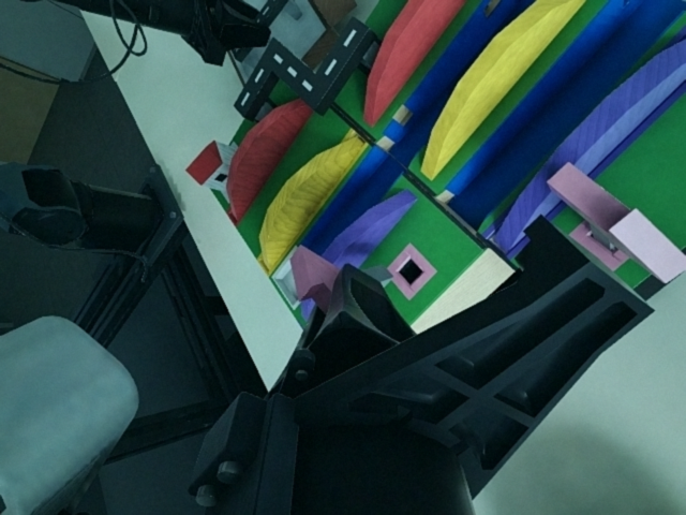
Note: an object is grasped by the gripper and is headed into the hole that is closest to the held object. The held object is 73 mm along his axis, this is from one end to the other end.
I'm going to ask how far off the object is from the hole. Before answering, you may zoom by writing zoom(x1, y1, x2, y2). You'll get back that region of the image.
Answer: zoom(340, 230, 450, 340)
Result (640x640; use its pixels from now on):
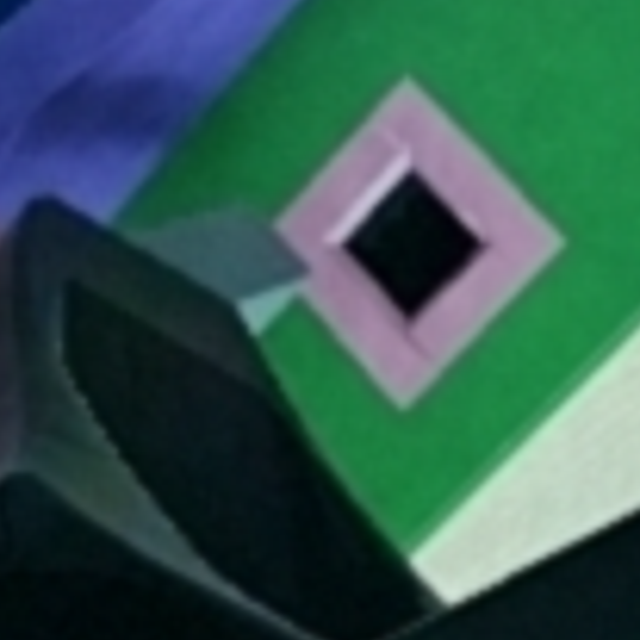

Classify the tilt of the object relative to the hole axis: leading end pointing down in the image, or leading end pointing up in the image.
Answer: Up

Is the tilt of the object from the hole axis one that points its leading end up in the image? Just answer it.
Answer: Yes

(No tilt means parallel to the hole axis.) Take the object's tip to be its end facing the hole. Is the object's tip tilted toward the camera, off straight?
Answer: No.

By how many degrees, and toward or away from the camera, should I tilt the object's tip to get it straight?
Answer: 6 degrees, toward the camera.

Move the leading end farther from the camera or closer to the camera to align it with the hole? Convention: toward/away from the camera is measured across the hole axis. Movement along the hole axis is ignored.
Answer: Closer

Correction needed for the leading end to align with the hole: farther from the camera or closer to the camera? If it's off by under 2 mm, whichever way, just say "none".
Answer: Closer
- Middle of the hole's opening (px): x=404, y=242
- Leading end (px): x=262, y=266
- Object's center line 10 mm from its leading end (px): x=219, y=281
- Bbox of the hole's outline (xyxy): [326, 155, 487, 330]
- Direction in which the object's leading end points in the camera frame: [0.51, -0.11, 0.86]
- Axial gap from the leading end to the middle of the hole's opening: 14 mm
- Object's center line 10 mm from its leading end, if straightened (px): x=211, y=261
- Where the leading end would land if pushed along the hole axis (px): x=327, y=272
